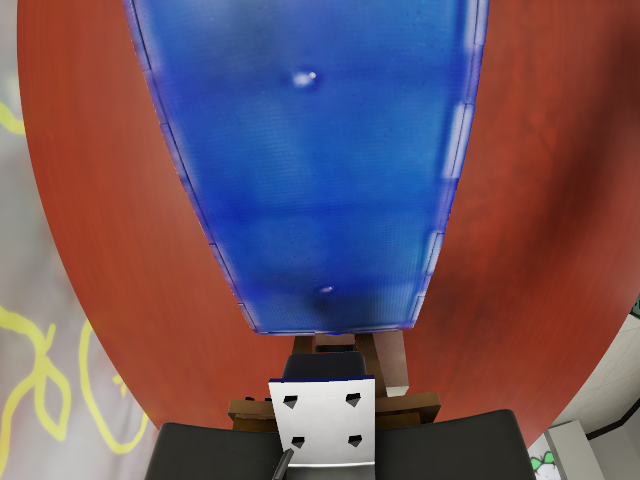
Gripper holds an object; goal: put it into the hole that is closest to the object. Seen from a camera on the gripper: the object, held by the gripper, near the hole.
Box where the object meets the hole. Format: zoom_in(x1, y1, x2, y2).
zoom_in(270, 230, 420, 380)
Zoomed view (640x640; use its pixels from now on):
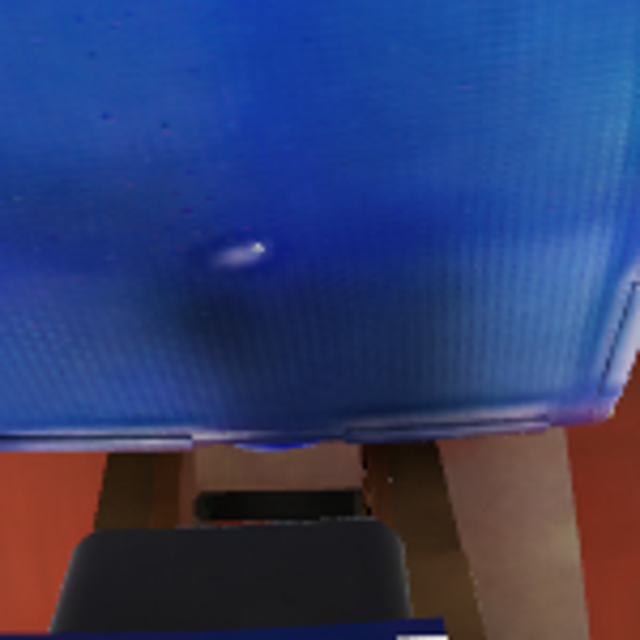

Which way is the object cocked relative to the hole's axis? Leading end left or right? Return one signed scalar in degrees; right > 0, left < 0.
0

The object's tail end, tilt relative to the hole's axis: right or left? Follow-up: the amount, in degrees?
0°

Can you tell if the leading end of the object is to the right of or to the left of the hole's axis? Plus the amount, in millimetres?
0.1 mm left

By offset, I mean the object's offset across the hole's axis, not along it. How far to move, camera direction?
1.7 mm toward the camera.

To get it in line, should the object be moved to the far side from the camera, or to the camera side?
To the camera side, 1.7 mm.
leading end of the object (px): (277, 442)
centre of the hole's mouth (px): (283, 505)
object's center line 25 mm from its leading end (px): (270, 343)
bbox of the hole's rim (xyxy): [204, 489, 362, 520]
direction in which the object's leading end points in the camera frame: [0.07, 0.69, 0.72]
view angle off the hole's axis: 25°
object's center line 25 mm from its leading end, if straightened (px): (269, 340)
